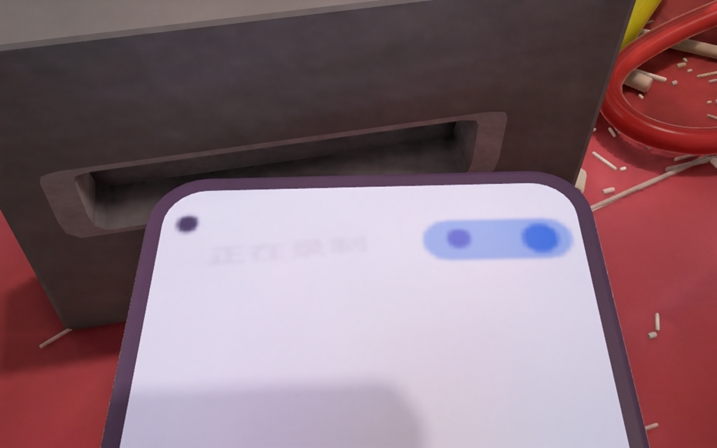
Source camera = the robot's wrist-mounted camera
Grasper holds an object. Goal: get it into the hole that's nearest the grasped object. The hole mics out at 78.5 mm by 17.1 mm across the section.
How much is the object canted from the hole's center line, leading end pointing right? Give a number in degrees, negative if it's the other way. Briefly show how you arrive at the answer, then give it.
Leading end at (368, 196)
30 mm back along its center line: (370, 340)
If it were straight, that would be at (407, 336)
The difference has a component of 36.6 px left
At about 6.31 px/mm, that's 36.6 / 6.31 = 5.8 mm
Its tail end leans asin(5.8 / 30) = 11° that way, so its leading end points right
So: 11
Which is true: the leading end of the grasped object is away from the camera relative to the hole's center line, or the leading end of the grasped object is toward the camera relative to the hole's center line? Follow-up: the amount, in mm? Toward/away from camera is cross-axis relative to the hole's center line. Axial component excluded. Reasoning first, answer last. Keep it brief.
Leading end at (368, 196), hole at (285, 175)
Gap along the axis ≈ 15.1 mm
Pushed straight in, it lands at (352, 138)
Its miss has a component of 21.3 px toward the camera
Scale that way ≈ 3.51 px/mm
Offset = 21.3 / 3.51 = 6.1 mm
So: 6.1 mm toward
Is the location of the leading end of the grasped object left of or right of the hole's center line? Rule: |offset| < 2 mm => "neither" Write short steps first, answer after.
Leading end at (368, 196), hole at (285, 175)
Gap along the axis ≈ 15.1 mm
Pushed straight in, it lands at (352, 138)
Its miss has a component of 74.2 px right
Scale that way ≈ 5.09 px/mm
Offset = 74.2 / 5.09 = 14.6 mm
So: right
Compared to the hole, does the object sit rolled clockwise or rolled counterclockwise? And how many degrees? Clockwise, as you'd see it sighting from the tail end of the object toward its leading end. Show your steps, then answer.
Across its leading end, its midline runs from (188, 200) to (550, 191)
Matched to the hole, that would run from (187, 195) to (549, 196)
So it's rolled about 2° counterclockwise
So: 2° counterclockwise
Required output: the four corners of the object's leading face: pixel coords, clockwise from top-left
(180, 176), (557, 167), (545, 214), (195, 222)
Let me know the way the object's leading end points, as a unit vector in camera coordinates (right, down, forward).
[0.00, -0.79, 0.62]
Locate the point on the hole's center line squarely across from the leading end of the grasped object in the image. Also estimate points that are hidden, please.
(296, 234)
